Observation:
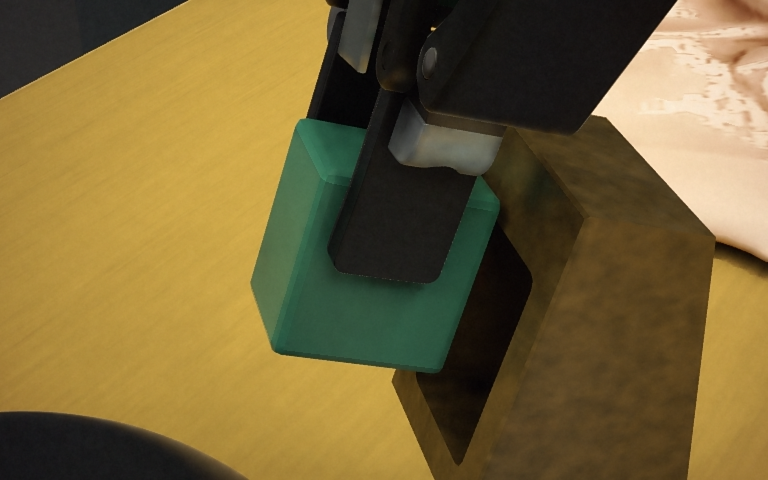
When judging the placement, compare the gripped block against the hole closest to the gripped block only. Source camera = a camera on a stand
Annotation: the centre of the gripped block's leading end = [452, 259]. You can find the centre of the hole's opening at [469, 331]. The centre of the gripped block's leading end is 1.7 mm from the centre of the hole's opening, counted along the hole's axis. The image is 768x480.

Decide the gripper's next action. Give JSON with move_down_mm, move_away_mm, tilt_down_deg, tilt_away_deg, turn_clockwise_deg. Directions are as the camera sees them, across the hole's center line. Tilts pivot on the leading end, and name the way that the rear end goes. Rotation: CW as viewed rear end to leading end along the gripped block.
{"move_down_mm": 14.3, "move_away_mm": -9.1, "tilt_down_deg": 1, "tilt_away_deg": 0, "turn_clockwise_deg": 2}
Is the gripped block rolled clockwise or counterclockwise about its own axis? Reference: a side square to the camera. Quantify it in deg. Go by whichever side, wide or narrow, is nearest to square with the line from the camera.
25° clockwise
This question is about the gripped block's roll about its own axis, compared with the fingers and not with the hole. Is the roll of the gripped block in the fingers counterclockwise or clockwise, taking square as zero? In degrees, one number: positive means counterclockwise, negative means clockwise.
2
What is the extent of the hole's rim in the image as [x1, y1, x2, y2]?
[413, 195, 535, 471]
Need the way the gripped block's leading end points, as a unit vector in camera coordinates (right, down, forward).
[0.92, 0.15, 0.35]
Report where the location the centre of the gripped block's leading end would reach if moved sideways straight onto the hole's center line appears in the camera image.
[462, 330]
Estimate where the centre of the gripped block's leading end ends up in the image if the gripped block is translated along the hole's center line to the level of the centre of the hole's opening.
[460, 260]
